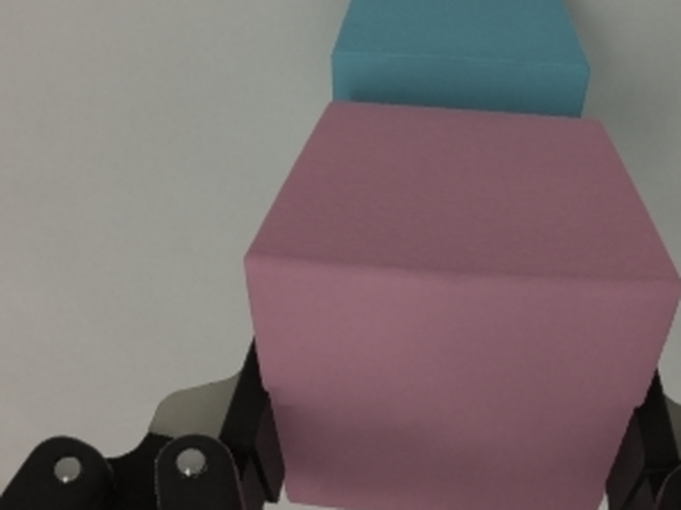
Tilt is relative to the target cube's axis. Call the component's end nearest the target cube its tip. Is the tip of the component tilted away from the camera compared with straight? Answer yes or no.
yes

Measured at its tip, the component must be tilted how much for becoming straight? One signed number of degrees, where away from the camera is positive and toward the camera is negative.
-12°

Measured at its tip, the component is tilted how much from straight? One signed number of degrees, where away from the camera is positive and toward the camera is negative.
+12°

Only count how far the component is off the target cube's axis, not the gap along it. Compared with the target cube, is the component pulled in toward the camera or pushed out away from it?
Pushed out
